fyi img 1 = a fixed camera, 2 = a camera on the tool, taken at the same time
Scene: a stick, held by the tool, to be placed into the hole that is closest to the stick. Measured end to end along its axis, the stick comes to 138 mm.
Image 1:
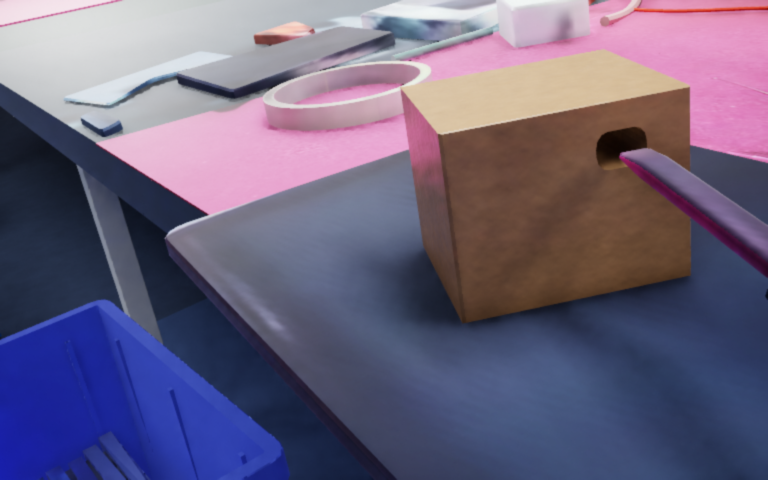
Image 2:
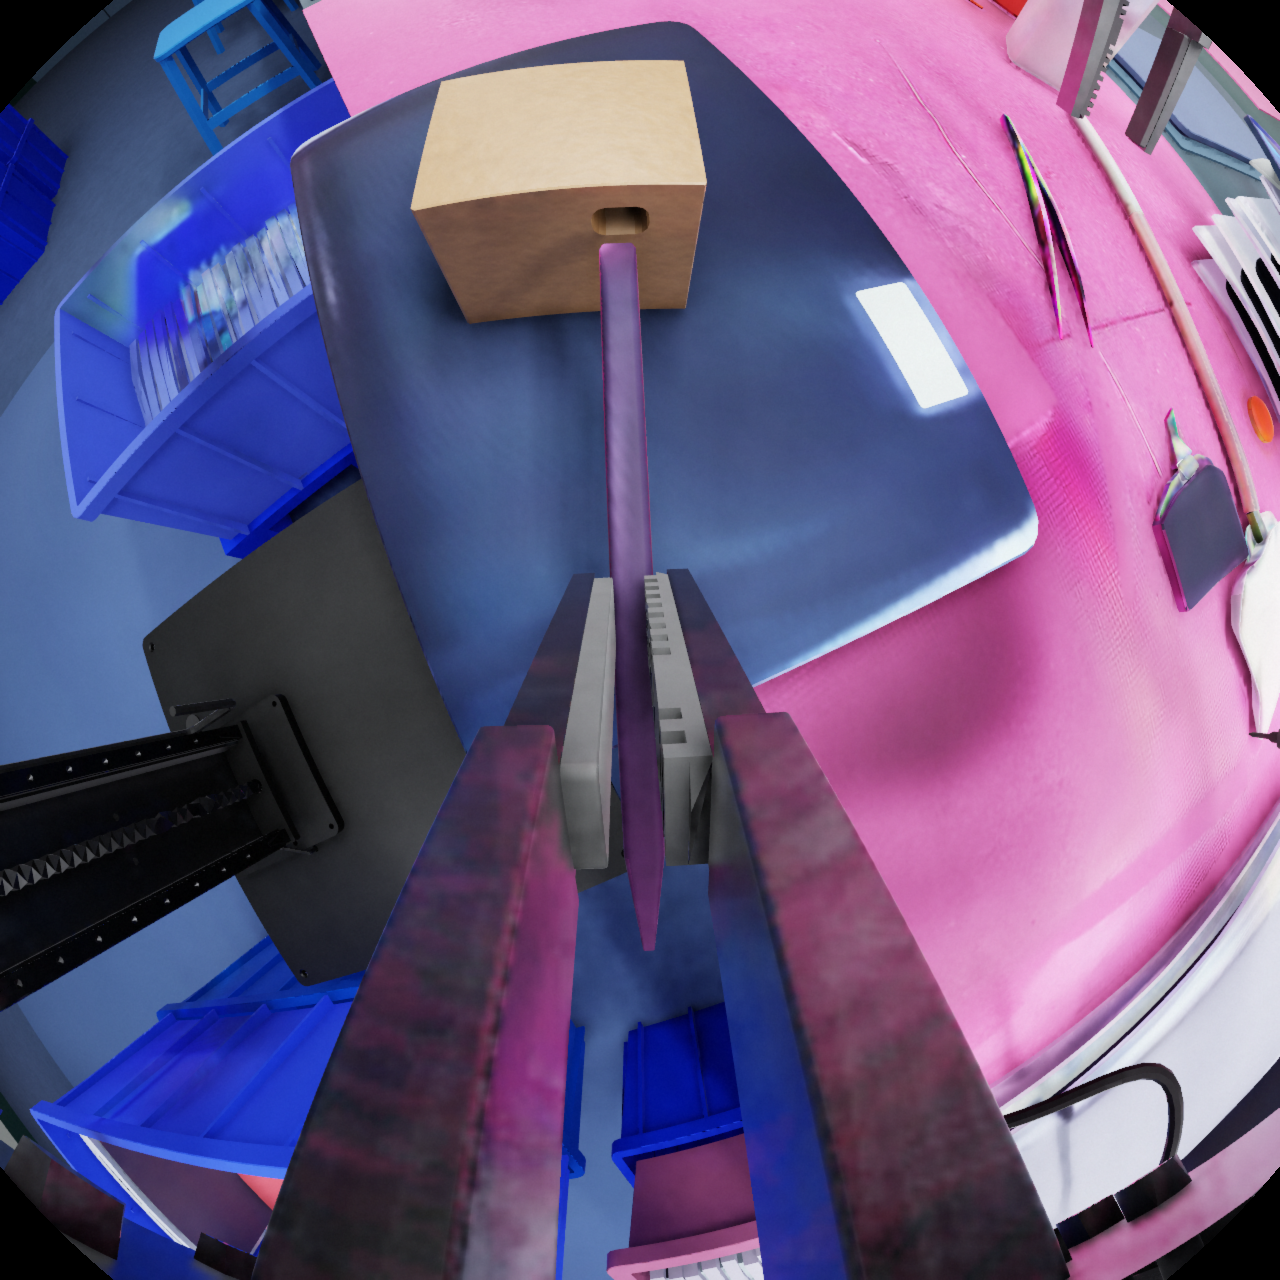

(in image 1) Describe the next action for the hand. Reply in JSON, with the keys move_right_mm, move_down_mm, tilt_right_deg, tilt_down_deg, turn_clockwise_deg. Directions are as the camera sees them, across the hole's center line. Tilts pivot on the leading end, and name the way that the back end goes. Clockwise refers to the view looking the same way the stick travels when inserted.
{"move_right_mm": 1.2, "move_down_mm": 1.6, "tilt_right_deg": 0, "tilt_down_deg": -2, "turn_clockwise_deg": 0}
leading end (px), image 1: [632, 152]
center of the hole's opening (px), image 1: [621, 148]
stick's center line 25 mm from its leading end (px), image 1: [687, 192]
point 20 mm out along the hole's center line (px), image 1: [661, 175]
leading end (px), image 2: [617, 244]
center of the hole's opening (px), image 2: [620, 221]
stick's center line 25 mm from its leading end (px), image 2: [621, 347]
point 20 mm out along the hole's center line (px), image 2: [624, 293]
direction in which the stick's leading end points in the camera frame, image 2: [-0.05, -1.00, -0.02]
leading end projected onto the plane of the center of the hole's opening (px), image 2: [616, 216]
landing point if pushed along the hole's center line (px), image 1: [617, 142]
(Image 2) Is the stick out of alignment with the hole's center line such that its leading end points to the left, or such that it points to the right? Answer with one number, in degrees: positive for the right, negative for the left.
0
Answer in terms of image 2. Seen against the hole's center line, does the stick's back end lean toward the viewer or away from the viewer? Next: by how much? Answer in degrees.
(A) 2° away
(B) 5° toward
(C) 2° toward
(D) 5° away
A
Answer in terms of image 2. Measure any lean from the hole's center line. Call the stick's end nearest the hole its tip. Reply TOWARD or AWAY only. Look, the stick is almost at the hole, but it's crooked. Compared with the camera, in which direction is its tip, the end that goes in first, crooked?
TOWARD
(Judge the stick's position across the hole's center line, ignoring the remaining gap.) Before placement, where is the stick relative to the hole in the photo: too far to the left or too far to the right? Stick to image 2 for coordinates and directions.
It's too far to the left.
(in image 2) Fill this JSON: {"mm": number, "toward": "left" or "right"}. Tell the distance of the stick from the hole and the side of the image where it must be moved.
{"mm": 0.9, "toward": "right"}
